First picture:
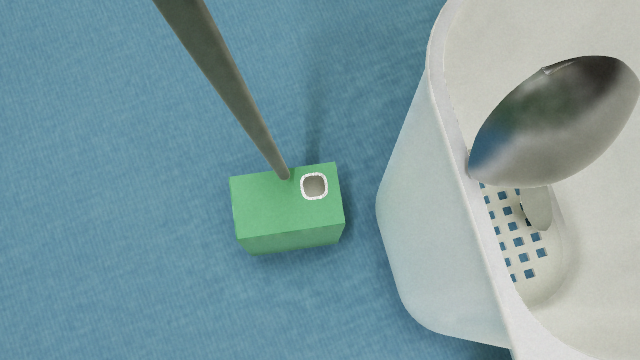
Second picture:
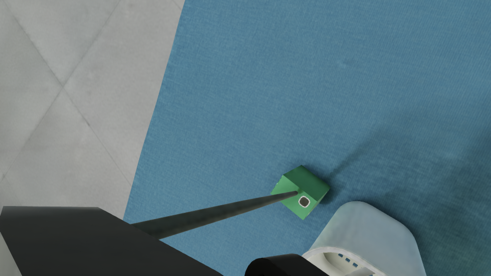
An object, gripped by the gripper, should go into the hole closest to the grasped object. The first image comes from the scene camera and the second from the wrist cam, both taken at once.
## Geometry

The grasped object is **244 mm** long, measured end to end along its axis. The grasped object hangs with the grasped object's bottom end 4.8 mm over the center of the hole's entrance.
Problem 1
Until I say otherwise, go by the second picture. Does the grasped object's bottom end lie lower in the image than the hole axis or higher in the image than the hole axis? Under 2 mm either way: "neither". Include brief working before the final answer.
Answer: Leading end at (296, 193), hole at (304, 201)
Gap along the axis ≈ 4.8 mm
Pushed straight in, it lands at (298, 191)
Its miss has a component of 9.5 px toward the top of the picture
Scale that way ≈ 1.34 px/mm
Offset = 9.5 / 1.34 = 7.1 mm
Answer: Higher
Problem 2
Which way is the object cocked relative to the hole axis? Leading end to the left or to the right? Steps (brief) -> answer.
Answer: Leading end at (296, 193)
50 mm back along its center line: (267, 200)
If it were straight, that would be at (271, 211)
The difference has a component of 4.5 px to the left
At about 1.6 px/mm, that's 4.5 / 1.6 = 2.8 mm
Its rear end leans asin(2.8 / 50) = 3° that way, so its leading end points to the right
Answer: Right
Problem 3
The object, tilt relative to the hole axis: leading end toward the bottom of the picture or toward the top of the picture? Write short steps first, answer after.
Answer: Leading end at (296, 193)
50 mm back along its center line: (267, 200)
If it were straight, that would be at (271, 211)
The difference has a component of 10.4 px toward the top of the picture
At about 1.66 px/mm, that's 10.4 / 1.66 = 6.3 mm
Its rear end leans asin(6.3 / 50) = 7° that way, so its leading end points toward the bottom of the picture
Answer: Down
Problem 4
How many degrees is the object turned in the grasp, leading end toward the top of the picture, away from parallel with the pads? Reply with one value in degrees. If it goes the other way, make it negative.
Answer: 0
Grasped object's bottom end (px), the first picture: (284, 175)
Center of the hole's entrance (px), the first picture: (314, 186)
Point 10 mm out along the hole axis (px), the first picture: (314, 178)
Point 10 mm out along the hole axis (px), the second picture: (300, 205)
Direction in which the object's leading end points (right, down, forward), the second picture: [0.47, 0.06, 0.88]
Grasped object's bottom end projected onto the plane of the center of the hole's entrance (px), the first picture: (285, 179)
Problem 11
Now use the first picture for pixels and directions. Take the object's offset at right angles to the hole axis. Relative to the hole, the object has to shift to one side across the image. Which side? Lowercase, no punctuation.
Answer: right
